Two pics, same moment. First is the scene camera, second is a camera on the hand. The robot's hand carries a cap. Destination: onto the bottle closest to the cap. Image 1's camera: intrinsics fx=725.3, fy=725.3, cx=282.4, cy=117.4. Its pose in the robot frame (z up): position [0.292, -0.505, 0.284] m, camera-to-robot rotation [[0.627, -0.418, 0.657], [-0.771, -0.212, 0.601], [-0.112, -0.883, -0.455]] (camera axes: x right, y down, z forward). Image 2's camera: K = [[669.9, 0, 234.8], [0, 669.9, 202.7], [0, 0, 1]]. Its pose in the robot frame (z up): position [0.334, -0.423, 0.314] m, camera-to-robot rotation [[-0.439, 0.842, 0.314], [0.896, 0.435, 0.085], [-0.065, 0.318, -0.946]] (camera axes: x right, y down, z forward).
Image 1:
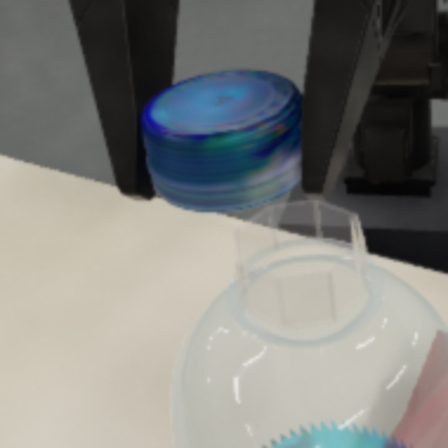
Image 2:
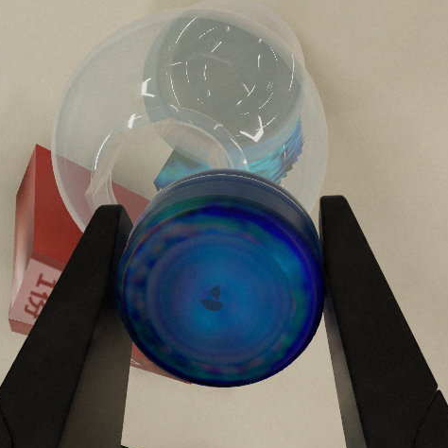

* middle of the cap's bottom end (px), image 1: (232, 168)
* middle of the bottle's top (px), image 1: (297, 237)
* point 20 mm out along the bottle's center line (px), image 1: (286, 150)
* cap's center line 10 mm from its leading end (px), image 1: (224, 125)
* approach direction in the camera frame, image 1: [0.11, 0.88, 0.46]
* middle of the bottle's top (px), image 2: (158, 203)
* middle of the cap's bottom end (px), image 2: (226, 258)
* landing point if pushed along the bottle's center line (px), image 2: (231, 232)
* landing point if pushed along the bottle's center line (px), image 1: (240, 218)
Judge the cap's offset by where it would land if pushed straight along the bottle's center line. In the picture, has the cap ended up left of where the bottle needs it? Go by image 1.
Yes
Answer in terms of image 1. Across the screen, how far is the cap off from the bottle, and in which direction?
10.9 mm to the left
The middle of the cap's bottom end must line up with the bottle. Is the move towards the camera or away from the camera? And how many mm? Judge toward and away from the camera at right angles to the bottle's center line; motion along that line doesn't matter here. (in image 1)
9.7 mm towards
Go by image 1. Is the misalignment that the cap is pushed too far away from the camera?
Yes
